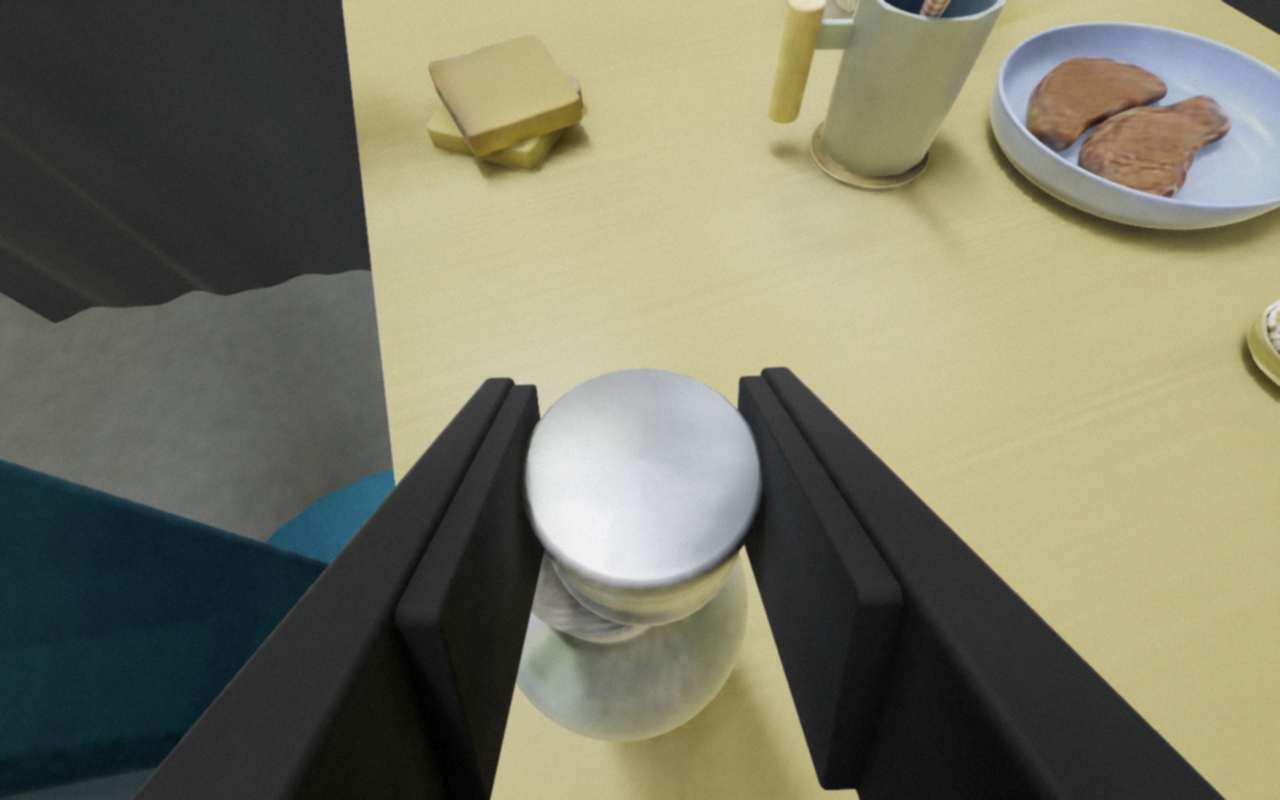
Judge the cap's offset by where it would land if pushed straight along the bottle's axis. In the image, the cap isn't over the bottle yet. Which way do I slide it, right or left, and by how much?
Left, 8 mm
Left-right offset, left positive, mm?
-8 mm
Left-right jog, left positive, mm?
8 mm
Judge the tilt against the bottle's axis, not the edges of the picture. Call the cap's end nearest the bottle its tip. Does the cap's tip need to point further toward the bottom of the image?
No
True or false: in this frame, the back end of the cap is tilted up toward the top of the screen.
True
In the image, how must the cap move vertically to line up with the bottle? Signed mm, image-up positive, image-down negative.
-2 mm
